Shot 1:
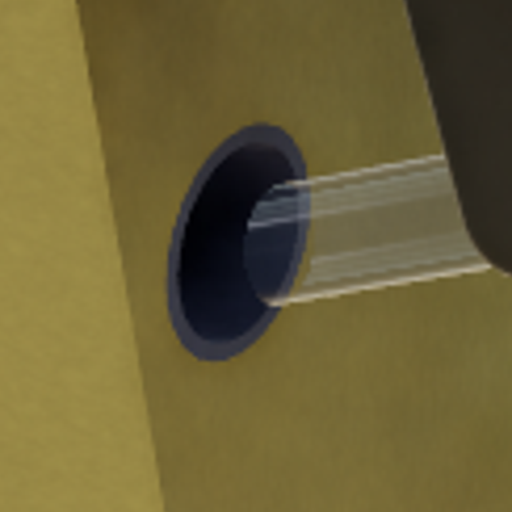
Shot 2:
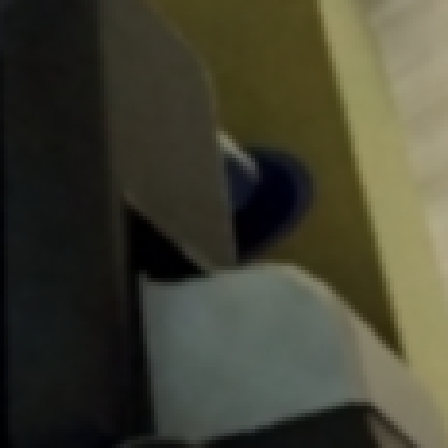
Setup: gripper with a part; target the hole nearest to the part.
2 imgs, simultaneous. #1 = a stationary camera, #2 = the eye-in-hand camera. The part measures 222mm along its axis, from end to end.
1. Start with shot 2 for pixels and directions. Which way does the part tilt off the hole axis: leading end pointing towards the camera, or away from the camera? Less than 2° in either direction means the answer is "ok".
away
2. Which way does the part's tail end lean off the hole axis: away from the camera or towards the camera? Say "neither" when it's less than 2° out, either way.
towards
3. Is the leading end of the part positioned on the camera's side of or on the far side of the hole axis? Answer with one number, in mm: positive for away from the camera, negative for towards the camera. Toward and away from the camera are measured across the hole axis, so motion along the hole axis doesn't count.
0
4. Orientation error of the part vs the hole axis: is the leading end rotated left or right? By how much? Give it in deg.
10° right
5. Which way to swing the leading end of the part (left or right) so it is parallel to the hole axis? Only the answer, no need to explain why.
left
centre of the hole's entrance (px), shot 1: (240, 242)
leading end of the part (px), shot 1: (279, 244)
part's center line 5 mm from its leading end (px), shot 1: (361, 229)
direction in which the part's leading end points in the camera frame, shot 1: [-0.85, 0.12, 0.52]
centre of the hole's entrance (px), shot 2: (216, 209)
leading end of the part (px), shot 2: (204, 192)
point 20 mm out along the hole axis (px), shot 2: (125, 50)
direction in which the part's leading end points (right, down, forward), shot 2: [0.48, 0.51, 0.72]
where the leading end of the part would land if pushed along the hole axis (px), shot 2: (214, 210)
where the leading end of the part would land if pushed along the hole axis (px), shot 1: (241, 239)
